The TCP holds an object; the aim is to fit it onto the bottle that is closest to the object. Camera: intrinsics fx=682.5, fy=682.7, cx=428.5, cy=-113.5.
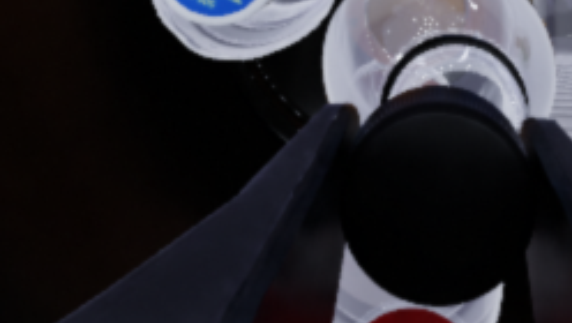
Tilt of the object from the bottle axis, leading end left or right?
right

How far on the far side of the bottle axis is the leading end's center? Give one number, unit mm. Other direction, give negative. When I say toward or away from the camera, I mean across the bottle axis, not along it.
1

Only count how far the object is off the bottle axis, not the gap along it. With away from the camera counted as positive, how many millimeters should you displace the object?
-1 mm

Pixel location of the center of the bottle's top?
x=460, y=128

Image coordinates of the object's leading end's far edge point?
x=460, y=269

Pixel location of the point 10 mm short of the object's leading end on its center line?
x=437, y=202

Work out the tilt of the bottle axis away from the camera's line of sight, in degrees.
18°

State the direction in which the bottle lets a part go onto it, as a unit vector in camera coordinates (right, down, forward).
[-0.06, 0.05, 1.00]

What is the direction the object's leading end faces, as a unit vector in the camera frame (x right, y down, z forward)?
[0.01, 0.06, 1.00]

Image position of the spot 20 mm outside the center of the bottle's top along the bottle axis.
x=473, y=167

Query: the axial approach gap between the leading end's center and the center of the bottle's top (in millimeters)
16 mm

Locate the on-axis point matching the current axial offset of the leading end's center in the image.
x=470, y=159

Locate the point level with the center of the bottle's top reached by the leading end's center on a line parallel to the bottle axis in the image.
x=431, y=144
